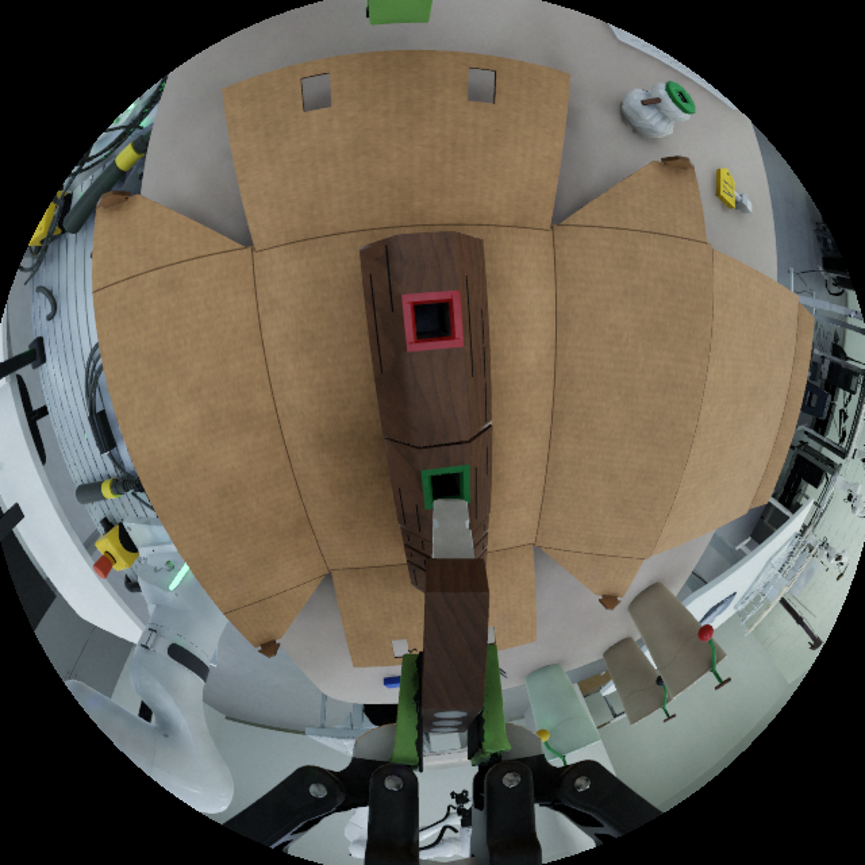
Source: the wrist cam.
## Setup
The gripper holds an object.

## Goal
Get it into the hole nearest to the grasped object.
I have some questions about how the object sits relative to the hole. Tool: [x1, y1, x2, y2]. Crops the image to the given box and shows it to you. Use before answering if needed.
[360, 410, 580, 630]
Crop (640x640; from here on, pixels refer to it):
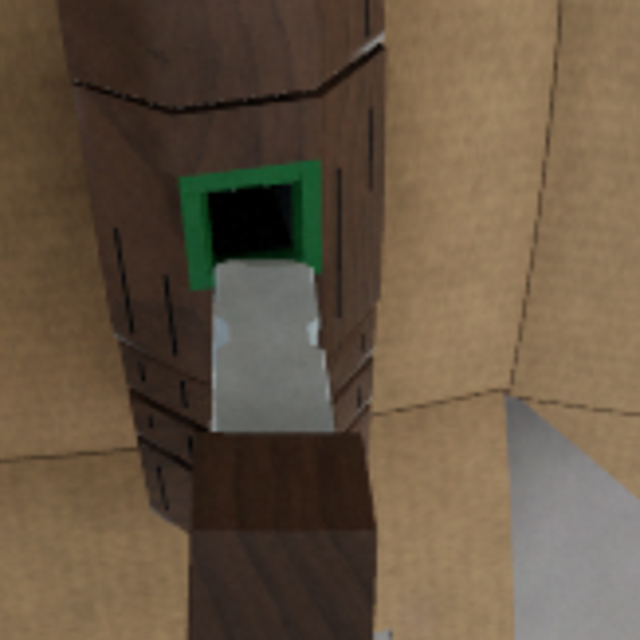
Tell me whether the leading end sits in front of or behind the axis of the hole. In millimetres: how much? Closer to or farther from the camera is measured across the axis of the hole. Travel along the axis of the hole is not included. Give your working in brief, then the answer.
Leading end at (260, 286), hole at (253, 227)
Gap along the axis ≈ 19.7 mm
Pushed straight in, it lands at (238, 206)
Its miss has a component of 24.5 px toward the viewer
Scale that way ≈ 5.49 px/mm
Offset = 24.5 / 5.49 = 4.5 mm
So: In front, 4.5 mm
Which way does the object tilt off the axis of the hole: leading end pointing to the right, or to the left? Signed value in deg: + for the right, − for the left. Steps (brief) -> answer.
Leading end at (260, 286)
30 mm back along its center line: (270, 460)
If it were straight, that would be at (307, 455)
The difference has a component of 37.2 px to the left
At about 9.65 px/mm, that's 37.2 / 9.65 = 3.9 mm
Its tail end leans asin(3.9 / 30) = 7° that way, so its leading end points to the right
So: 7
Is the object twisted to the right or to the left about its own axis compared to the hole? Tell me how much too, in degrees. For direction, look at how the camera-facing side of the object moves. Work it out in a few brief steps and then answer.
Across its leading end, its midline runs from (221, 285) to (298, 286)
Matched to the hole, that would run from (221, 288) to (298, 283)
So it's rolled about 6° to the right
So: Right, 6°
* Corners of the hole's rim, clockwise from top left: (203, 194), (298, 182), (300, 258), (210, 270)
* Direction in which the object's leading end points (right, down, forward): [0.01, -0.41, 0.91]
